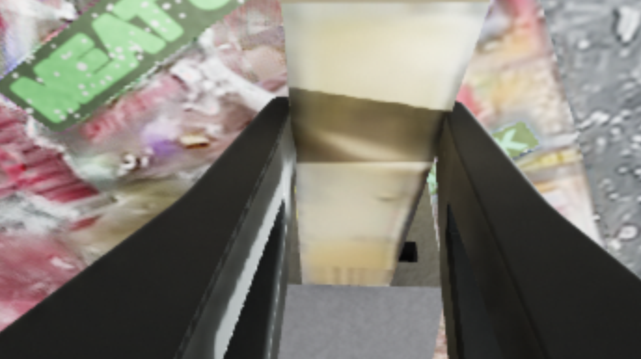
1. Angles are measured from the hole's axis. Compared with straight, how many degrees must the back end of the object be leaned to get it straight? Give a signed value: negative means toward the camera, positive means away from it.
+25°
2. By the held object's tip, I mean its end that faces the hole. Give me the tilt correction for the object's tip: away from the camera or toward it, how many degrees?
Toward the camera, 25°
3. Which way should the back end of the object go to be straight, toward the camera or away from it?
Away from the camera, by 25°.
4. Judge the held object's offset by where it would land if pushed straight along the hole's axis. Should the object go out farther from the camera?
Yes
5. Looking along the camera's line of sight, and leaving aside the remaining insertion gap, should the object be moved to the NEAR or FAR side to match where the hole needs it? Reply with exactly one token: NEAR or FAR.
FAR
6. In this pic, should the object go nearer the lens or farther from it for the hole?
Farther
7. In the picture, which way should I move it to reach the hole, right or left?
right
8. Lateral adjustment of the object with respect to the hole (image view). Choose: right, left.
Right
